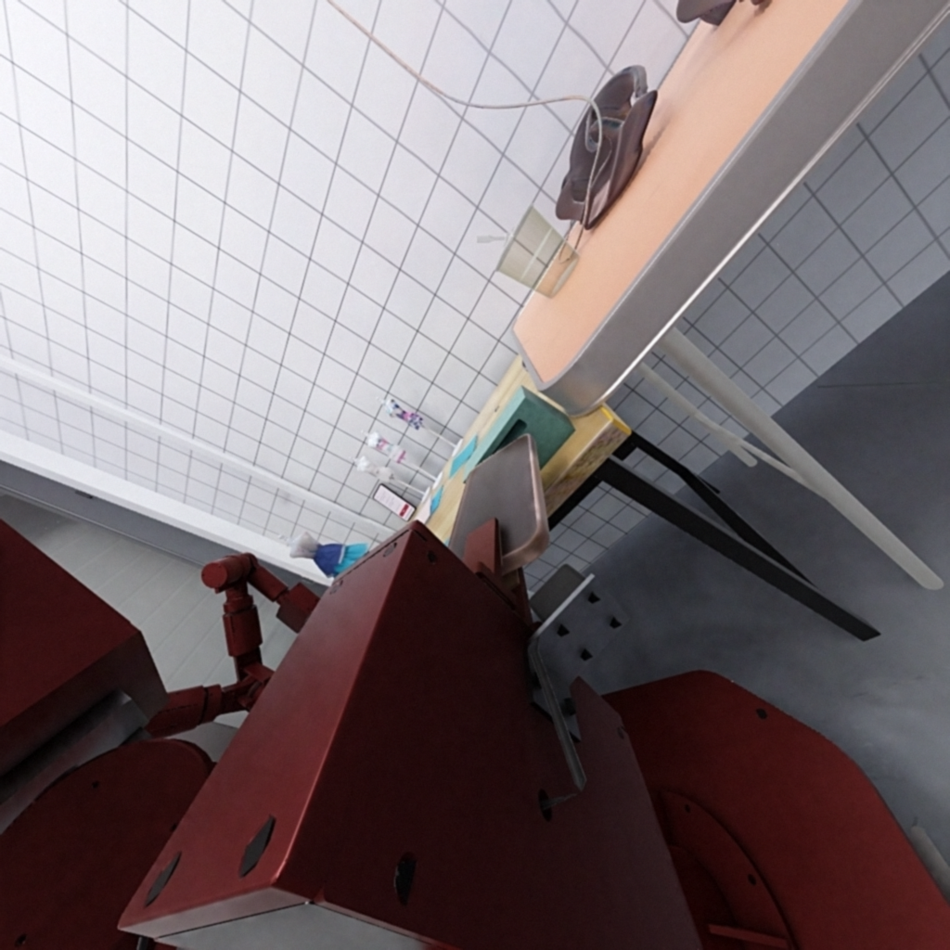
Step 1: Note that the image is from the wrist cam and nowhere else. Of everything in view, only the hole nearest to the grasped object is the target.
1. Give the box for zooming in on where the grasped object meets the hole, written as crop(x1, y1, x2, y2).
crop(420, 370, 580, 530)
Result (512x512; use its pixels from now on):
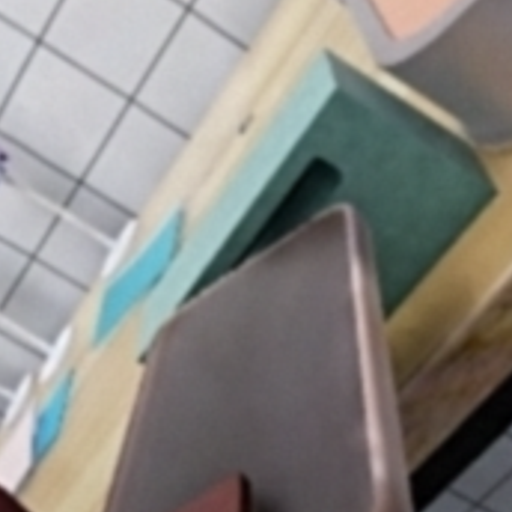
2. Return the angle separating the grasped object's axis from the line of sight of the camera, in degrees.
25 deg
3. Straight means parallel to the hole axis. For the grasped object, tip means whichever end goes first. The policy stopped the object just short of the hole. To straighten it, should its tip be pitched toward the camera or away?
Its tip should be pitched toward the camera.
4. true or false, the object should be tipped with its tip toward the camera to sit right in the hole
true
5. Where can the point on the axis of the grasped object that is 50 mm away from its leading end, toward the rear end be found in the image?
(249, 347)
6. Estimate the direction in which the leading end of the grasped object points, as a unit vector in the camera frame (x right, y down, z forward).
[0.12, -0.48, 0.87]
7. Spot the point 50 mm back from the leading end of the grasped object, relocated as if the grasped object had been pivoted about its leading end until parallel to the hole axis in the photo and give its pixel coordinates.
(262, 356)
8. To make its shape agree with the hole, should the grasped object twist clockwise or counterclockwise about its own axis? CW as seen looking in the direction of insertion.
Counterclockwise
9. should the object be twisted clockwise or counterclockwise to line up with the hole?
counterclockwise
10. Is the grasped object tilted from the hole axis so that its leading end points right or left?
Right
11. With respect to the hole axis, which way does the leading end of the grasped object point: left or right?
Right
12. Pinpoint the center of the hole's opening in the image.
(260, 258)
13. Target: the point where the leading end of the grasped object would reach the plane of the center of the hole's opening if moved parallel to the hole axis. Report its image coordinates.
(256, 250)
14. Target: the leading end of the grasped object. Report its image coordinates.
(257, 272)
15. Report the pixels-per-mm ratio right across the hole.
2.9
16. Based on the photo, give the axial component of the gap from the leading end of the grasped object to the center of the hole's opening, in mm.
16 mm
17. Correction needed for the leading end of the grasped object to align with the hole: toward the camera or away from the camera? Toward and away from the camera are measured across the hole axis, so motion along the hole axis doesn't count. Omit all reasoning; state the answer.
Away
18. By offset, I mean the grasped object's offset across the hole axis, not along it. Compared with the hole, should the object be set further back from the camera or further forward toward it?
Further back
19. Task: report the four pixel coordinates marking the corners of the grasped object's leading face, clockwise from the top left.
(170, 312), (331, 203), (351, 229), (190, 335)
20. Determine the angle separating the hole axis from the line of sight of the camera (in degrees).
27 deg
